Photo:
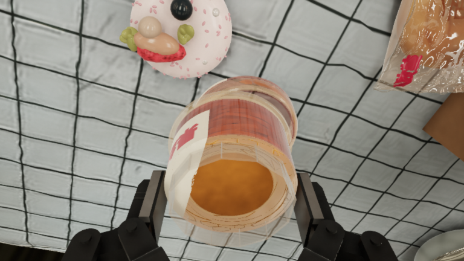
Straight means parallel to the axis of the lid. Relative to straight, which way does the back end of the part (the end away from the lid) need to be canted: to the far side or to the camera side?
Far side

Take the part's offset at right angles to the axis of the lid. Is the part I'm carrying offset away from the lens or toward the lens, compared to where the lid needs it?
It's offset away from the lens.

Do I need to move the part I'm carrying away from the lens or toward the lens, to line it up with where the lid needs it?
I need to move it toward the lens.

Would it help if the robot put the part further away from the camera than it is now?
No

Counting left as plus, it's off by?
10.7 mm
